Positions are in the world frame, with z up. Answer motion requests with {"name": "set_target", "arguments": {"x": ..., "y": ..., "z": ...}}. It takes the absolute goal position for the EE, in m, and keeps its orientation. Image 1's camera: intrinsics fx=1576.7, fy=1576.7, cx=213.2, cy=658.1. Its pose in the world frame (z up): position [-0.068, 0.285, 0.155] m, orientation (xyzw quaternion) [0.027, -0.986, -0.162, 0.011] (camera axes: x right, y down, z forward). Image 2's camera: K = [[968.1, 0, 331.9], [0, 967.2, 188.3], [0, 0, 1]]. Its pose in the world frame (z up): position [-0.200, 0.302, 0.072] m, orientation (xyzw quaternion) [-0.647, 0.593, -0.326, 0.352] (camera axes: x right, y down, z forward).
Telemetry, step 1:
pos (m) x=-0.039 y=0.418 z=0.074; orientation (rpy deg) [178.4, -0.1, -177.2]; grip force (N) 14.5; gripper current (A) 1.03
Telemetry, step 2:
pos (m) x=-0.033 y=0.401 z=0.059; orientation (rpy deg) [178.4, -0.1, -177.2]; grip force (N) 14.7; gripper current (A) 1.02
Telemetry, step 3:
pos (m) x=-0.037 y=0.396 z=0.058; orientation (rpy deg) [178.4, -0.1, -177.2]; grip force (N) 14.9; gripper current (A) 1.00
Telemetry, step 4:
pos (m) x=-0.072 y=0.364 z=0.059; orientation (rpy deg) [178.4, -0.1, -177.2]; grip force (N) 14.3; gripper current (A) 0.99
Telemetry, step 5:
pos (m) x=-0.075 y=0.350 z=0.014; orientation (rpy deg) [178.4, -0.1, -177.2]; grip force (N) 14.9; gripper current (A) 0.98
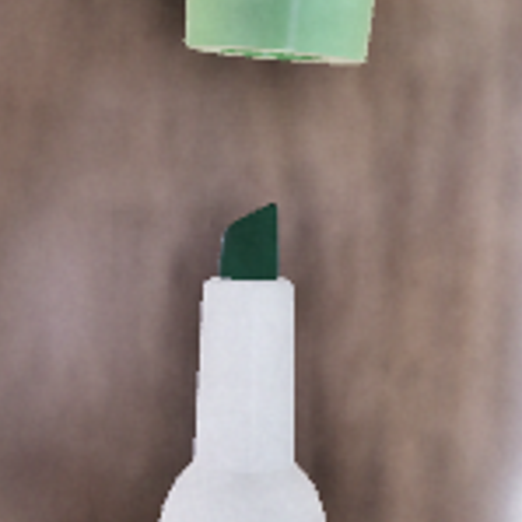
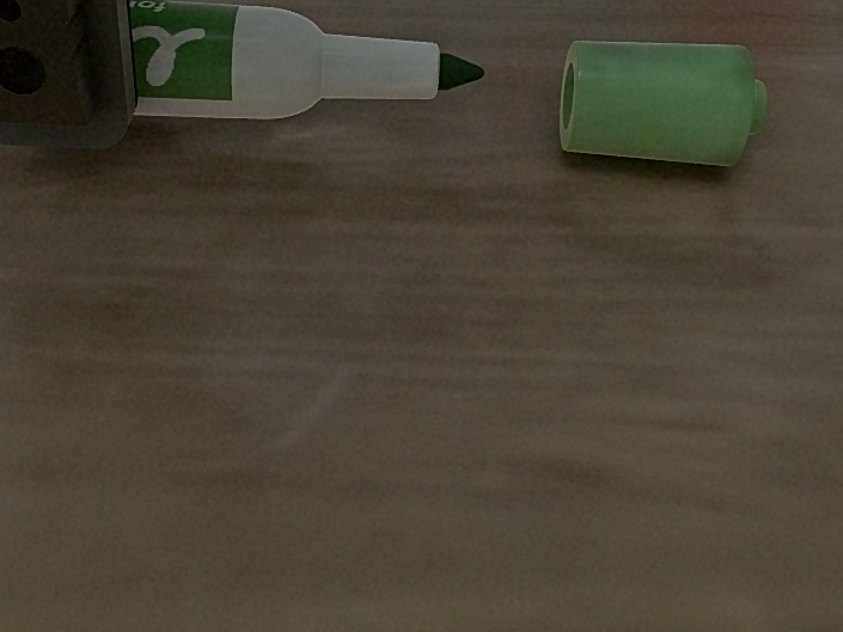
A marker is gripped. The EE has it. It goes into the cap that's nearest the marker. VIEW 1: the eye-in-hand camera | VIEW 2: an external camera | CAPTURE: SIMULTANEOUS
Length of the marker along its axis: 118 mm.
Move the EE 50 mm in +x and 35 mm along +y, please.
{"name": "set_target", "arguments": {"x": -0.025, "y": 0.385, "z": 0.014}}

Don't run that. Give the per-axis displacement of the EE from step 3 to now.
x=-0.038 y=-0.046 z=-0.044
